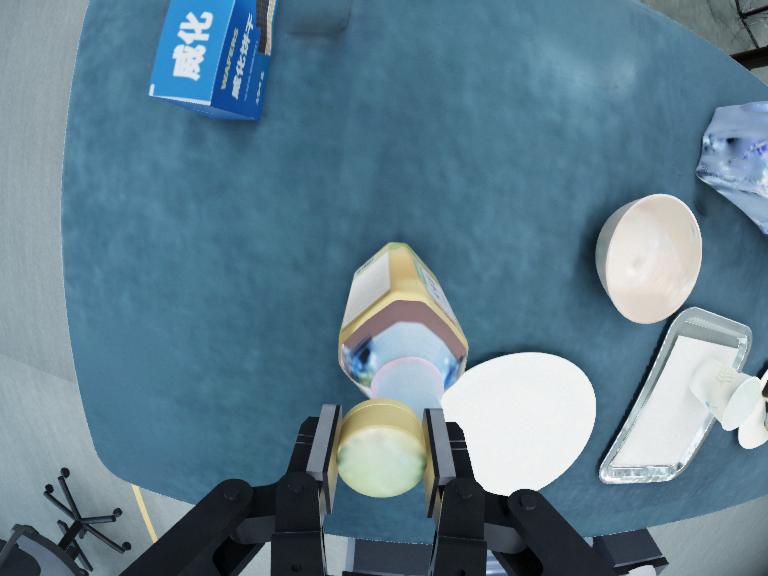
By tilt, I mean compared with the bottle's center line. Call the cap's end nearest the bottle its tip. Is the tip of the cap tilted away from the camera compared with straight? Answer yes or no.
yes
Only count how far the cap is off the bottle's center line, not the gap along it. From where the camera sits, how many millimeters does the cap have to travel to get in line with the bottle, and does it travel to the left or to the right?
11.9 mm, to the right
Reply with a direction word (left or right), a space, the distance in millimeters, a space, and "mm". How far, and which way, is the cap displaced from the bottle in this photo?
left 11.9 mm
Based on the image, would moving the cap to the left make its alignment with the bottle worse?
Yes
